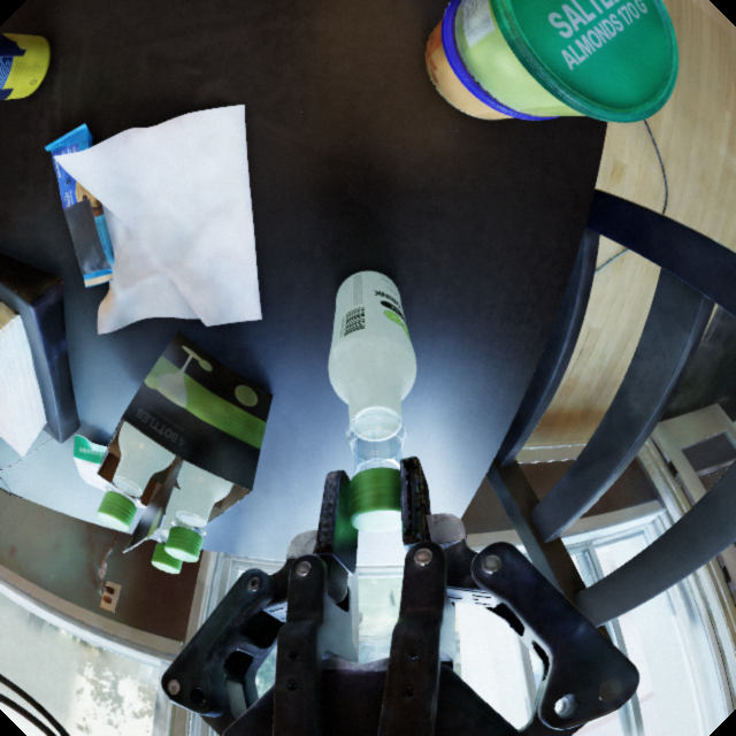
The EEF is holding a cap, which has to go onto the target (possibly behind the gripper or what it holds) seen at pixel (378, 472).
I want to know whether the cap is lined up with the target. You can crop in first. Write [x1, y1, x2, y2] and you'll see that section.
[340, 410, 460, 530]
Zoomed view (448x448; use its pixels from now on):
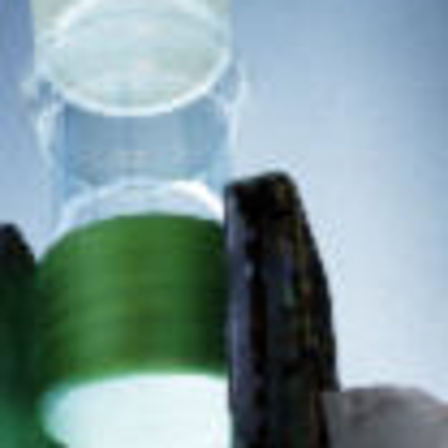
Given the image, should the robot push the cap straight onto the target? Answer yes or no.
No. Swing the cap's tail end 4° closer to the camera, pivoting on its leading end. Move the cap 2.4 mm closer to the camera. Then push it straight on.
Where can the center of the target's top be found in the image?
(144,232)
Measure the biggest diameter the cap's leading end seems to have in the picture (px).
236 px
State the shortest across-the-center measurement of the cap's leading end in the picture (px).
117 px
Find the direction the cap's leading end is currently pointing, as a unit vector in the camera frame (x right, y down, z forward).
[-0.01, -0.65, 0.76]
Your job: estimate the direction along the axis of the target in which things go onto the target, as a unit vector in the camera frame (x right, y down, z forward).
[-0.03, -0.60, 0.80]
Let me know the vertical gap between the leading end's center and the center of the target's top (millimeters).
3.7 mm
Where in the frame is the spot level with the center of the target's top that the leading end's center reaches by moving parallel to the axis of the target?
(148,244)
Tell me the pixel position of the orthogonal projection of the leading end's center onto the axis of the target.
(146,259)
